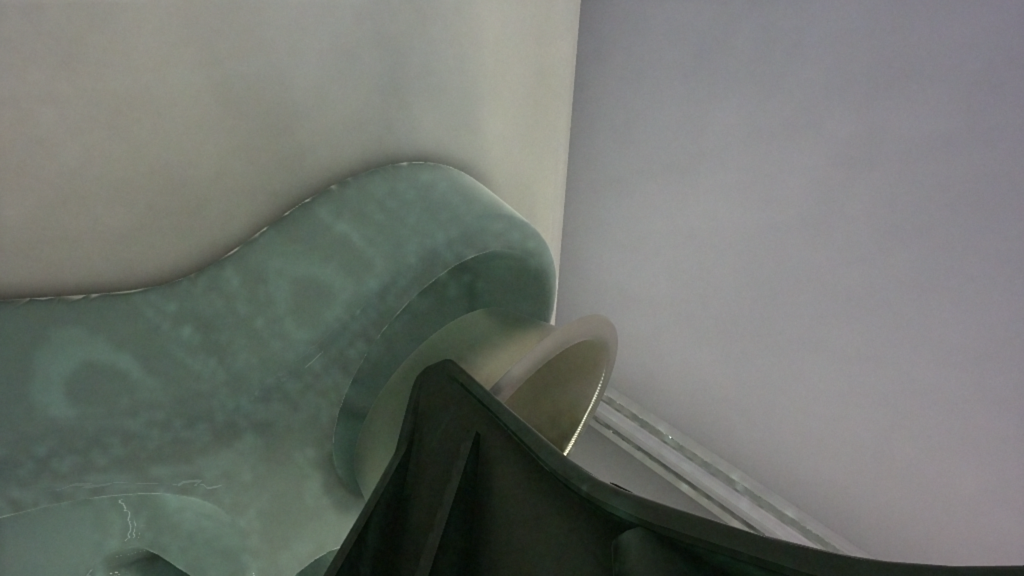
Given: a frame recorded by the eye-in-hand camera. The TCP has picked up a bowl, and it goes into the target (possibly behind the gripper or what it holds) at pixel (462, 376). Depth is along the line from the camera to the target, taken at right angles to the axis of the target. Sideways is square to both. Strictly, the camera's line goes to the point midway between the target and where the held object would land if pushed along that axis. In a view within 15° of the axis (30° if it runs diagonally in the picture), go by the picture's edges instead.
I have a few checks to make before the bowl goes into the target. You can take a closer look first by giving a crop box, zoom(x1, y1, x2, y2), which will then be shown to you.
zoom(40, 26, 590, 576)
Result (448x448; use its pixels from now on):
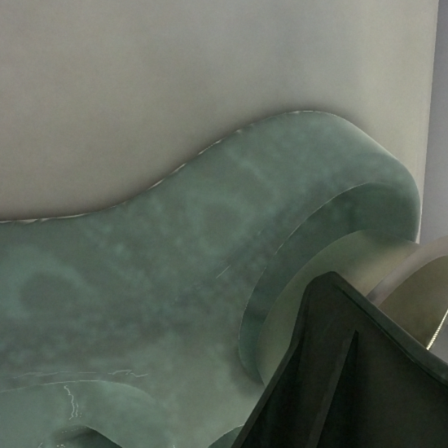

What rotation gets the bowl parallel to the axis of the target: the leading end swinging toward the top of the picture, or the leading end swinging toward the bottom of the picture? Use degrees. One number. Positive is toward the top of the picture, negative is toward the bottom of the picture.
-1

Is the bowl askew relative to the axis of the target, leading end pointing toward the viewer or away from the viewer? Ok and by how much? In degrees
toward, 1°
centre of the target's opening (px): (343, 285)
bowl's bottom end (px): (332, 304)
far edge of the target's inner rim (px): (375, 314)
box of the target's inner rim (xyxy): [239, 181, 414, 383]
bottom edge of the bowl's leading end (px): (271, 378)
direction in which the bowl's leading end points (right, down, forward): [-0.74, -0.47, 0.49]
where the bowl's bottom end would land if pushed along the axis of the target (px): (329, 301)
